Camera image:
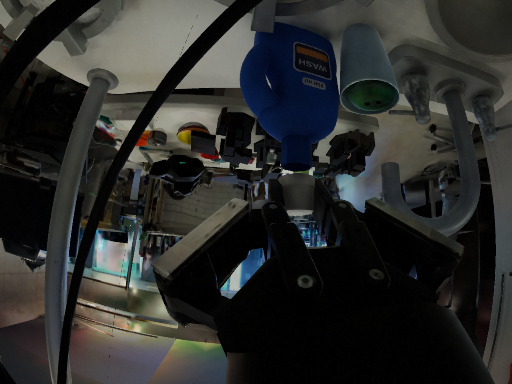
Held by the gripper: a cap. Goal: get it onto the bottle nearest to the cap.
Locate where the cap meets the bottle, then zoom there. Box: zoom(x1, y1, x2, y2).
zoom(260, 140, 360, 240)
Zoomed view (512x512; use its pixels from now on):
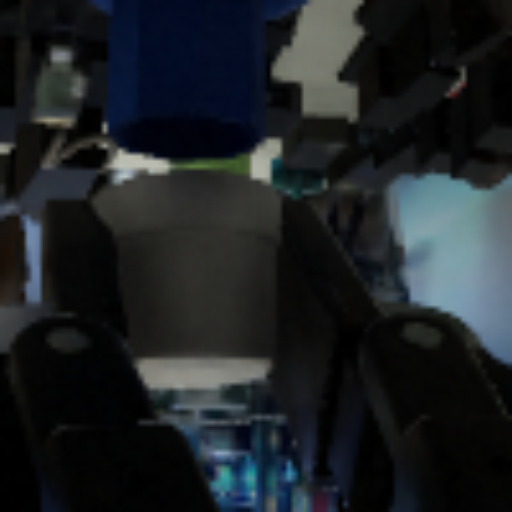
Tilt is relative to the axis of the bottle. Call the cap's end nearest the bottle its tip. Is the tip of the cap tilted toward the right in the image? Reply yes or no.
no
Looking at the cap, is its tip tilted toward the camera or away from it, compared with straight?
away
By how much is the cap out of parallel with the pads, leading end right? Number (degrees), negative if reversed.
+1
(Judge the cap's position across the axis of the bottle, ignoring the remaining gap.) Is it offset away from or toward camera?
Away
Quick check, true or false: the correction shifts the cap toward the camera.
True
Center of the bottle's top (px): [185, 137]
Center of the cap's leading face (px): [184, 203]
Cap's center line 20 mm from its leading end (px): [191, 350]
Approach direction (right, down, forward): [0.07, -0.97, 0.23]
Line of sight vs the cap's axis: 70 degrees
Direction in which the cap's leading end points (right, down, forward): [0.00, -0.96, 0.30]
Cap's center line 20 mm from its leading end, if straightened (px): [179, 352]
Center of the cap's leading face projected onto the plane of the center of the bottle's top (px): [185, 163]
